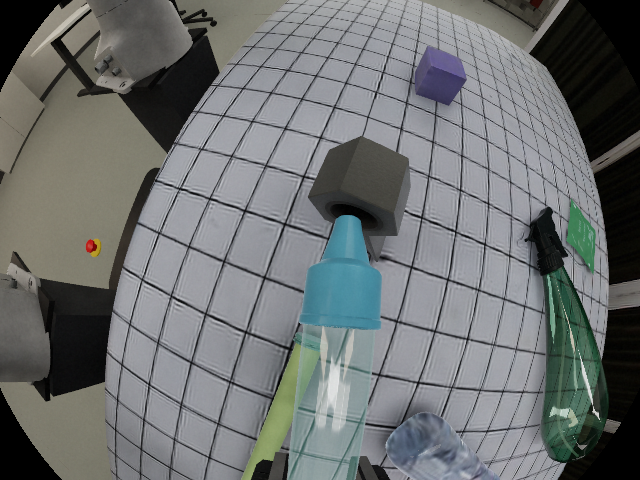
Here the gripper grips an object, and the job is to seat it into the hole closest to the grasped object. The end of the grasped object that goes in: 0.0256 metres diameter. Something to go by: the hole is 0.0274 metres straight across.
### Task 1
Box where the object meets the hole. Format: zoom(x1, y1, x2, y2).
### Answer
zoom(180, 110, 500, 430)
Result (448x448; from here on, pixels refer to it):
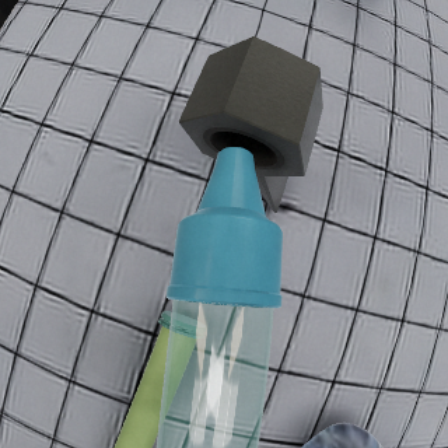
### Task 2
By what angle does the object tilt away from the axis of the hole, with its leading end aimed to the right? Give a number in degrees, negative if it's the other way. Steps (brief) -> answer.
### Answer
Leading end at [235, 153]
50 mm back along its center line: [222, 311]
If it were straight, that would be at [179, 301]
The difference has a component of 43.5 px to the right
At about 3.39 px/mm, that's 43.5 / 3.39 = 12.8 mm
Its tail end leans asin(12.8 / 50) = 15° that way, so its leading end points to the left
Answer: -15
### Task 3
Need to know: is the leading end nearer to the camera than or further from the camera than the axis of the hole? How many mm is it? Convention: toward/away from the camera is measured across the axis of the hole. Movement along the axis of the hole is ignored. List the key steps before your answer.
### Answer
Leading end at [235, 153], hole at [243, 150]
Gap along the axis ≈ 9.0 mm
Pushed straight in, it lands at [244, 130]
Its miss has a component of 19.0 px nearer to the camera
Scale that way ≈ 1.09 px/mm
Offset = 19.0 / 1.09 = 17.4 mm
Answer: Nearer, 17.4 mm
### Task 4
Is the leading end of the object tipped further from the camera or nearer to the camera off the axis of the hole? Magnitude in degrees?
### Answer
Further, 7 deg
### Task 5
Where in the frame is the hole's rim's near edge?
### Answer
[248, 136]
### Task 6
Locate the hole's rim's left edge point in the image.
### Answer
[209, 137]
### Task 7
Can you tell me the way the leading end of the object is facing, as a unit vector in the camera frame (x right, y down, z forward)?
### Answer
[0.11, -0.93, 0.36]
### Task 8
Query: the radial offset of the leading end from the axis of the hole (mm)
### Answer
17.6 mm
